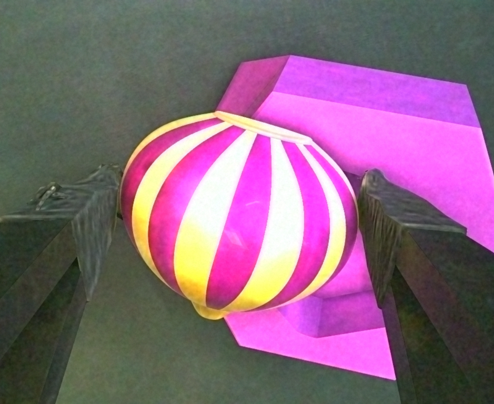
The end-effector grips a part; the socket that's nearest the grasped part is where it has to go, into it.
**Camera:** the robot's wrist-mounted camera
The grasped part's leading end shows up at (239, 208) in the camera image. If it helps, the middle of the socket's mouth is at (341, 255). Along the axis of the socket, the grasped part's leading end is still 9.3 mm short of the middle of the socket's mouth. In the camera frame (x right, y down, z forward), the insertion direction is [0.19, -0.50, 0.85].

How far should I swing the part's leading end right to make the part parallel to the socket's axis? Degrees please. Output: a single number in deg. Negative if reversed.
9
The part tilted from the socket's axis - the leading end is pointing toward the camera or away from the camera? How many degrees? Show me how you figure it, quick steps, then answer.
Leading end at (239, 208)
30 mm back along its center line: (239, 252)
If it were straight, that would be at (206, 285)
The difference has a component of 34.5 px toward the camera
At about 3.98 px/mm, that's 34.5 / 3.98 = 8.7 mm
Its rear end leans asin(8.7 / 30) = 17° that way, so its leading end points away from the camera
=> 17 degrees away
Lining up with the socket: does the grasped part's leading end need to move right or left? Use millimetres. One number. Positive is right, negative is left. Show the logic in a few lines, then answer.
Leading end at (239, 208), socket at (341, 255)
Gap along the axis ≈ 9.3 mm
Pushed straight in, it lands at (247, 190)
Its miss has a component of 107.0 px left
Scale that way ≈ 3.85 px/mm
Offset = 107.0 / 3.85 = 27.8 mm
=> 27.8
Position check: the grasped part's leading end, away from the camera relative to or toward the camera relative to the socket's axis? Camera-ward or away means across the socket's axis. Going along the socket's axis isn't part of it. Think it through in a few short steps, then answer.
Leading end at (239, 208), socket at (341, 255)
Gap along the axis ≈ 9.3 mm
Pushed straight in, it lands at (247, 190)
Its miss has a component of 39.5 px toward the camera
Scale that way ≈ 3.21 px/mm
Offset = 39.5 / 3.21 = 12.3 mm
=> Toward
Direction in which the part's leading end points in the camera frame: [-0.03, -0.27, 0.96]
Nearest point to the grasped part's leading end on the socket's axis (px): (338, 276)
